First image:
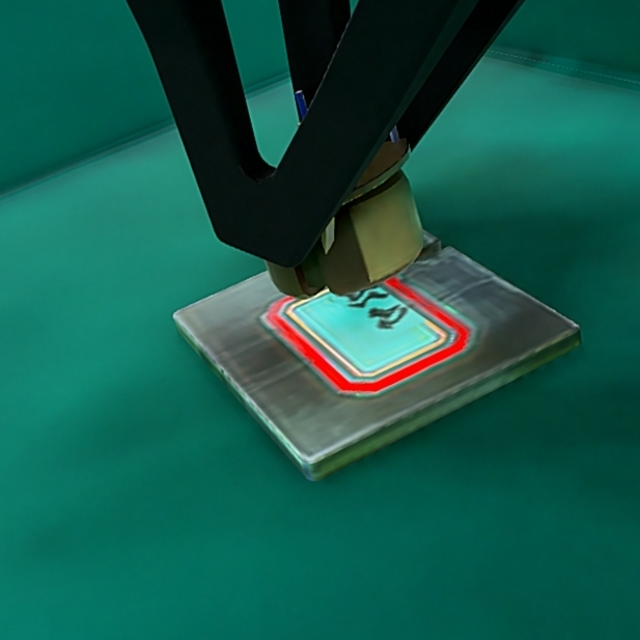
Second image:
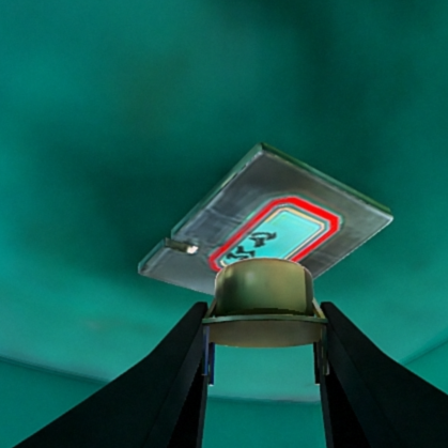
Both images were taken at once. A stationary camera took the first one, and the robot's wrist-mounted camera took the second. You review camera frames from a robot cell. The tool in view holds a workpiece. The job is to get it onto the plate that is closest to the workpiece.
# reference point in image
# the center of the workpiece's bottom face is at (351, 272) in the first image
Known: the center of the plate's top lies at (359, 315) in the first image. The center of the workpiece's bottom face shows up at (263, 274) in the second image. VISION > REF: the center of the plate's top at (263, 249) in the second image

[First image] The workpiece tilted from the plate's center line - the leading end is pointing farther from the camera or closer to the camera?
Closer

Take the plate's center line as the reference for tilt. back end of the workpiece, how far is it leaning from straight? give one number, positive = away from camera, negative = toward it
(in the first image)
+10°

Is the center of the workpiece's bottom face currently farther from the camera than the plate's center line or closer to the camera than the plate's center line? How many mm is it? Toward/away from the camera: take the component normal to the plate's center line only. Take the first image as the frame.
1.0 mm farther

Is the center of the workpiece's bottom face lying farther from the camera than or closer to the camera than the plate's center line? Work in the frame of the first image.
Farther

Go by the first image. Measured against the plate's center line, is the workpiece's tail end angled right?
No

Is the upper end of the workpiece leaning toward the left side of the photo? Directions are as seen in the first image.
Yes
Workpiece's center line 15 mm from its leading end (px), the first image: (326, 190)
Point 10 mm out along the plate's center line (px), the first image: (347, 265)
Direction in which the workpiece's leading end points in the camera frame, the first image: [0.31, 0.90, 0.31]
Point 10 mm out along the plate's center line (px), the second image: (268, 279)
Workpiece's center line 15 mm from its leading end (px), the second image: (264, 326)
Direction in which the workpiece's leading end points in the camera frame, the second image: [0.00, -0.80, 0.60]
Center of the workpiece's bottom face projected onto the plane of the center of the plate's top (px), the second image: (260, 250)
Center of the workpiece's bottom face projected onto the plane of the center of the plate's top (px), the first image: (360, 311)

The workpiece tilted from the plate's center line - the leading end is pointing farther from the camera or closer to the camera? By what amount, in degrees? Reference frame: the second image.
8 degrees closer

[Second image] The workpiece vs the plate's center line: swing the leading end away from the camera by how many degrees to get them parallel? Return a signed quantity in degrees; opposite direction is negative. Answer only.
8
